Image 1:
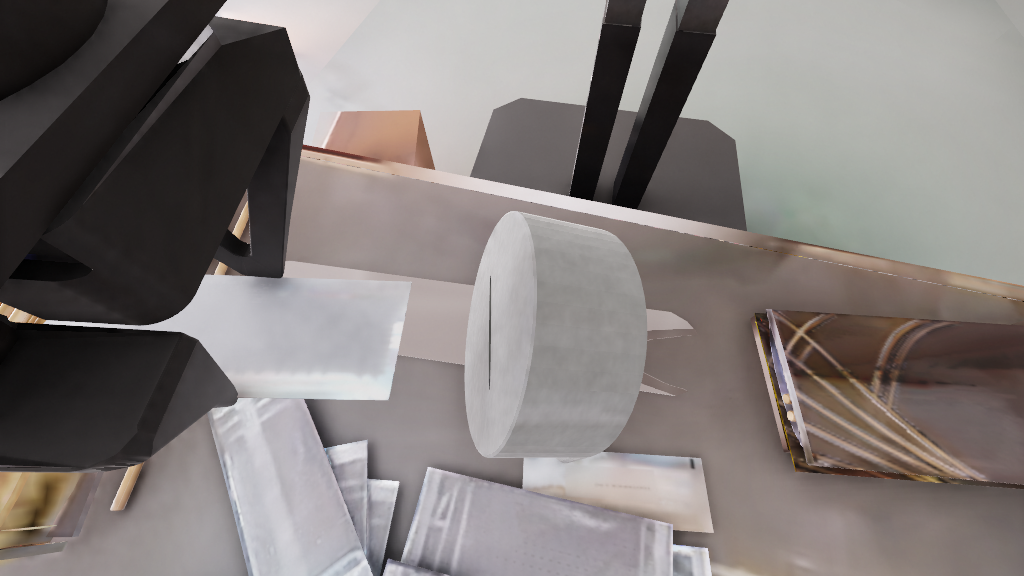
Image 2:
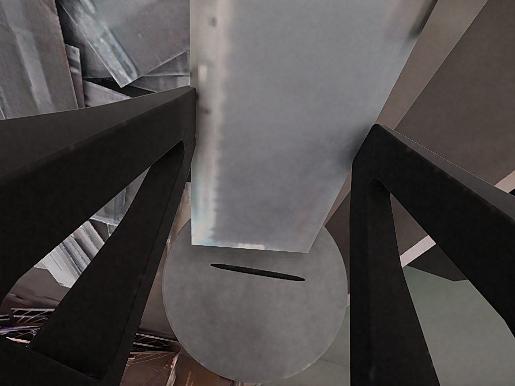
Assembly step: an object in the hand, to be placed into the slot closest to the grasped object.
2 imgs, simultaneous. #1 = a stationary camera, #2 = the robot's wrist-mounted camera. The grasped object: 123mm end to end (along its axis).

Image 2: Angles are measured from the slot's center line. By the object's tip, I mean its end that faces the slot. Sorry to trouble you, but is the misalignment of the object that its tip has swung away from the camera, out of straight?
No
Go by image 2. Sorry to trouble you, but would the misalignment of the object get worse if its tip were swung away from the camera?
No
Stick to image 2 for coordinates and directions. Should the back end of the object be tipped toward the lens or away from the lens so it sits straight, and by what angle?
Toward the lens, 15°
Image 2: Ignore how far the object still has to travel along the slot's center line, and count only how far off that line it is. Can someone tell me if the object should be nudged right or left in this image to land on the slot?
It should be nudged right.
